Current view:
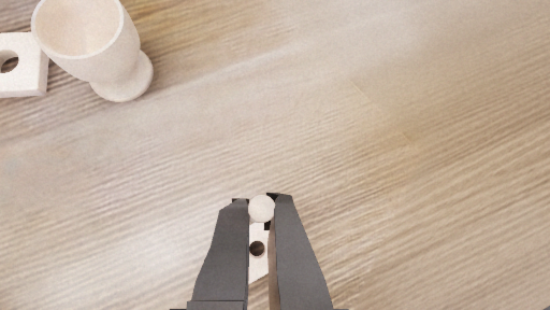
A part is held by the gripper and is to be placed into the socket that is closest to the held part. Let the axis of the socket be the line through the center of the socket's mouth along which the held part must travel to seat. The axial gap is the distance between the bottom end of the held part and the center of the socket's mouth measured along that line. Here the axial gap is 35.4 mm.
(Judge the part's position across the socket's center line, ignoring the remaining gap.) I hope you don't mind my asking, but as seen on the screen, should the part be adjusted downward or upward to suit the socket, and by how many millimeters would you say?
Downward, 19 mm

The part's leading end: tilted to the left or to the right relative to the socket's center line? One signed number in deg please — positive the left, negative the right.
0

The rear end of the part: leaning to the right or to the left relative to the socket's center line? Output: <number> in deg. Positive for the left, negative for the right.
0

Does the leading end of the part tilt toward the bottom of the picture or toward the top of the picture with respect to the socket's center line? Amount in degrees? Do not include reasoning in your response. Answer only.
1° up

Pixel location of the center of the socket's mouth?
(257, 249)

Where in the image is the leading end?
(256, 213)

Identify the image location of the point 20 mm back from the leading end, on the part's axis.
(258, 211)

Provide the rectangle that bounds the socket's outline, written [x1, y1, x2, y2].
[248, 240, 265, 258]

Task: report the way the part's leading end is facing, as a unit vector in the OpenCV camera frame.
[-0.08, 0.23, 0.97]

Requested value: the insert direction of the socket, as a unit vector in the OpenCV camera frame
[-0.08, 0.24, 0.97]

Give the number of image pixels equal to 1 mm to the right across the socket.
1.7

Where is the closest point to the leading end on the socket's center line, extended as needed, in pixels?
(258, 253)

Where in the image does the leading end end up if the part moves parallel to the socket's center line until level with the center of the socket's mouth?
(255, 216)
